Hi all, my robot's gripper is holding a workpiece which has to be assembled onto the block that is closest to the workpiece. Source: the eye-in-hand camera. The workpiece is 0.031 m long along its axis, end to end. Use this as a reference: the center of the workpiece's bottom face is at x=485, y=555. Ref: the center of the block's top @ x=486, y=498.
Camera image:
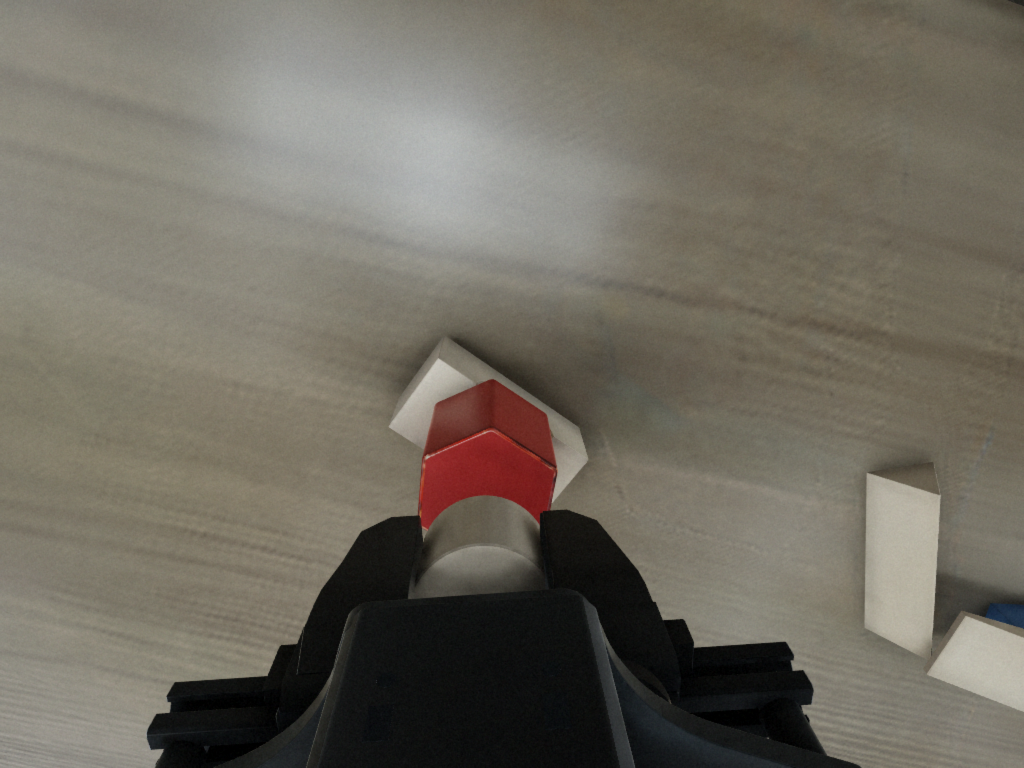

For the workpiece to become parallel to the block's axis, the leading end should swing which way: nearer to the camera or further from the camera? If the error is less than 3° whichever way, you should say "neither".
nearer
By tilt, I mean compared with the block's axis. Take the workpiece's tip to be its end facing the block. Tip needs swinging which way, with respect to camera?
Toward the camera.
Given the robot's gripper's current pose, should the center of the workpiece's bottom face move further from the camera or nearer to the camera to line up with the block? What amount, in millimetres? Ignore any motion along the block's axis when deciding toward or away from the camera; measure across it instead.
further, 2.9 mm
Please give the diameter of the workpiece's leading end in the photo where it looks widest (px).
126 px
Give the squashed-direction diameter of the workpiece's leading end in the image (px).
120 px
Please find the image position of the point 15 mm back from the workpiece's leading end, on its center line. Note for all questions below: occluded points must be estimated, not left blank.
x=484, y=582
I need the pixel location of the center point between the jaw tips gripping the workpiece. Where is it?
x=484, y=557
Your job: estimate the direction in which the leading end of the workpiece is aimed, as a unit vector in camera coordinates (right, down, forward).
[-0.03, -0.13, 0.99]
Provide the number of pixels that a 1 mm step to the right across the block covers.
3.6
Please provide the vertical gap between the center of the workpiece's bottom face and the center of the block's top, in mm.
31.9 mm
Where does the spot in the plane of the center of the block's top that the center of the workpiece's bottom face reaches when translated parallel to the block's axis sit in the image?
x=486, y=488
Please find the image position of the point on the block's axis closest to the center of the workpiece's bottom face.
x=485, y=565
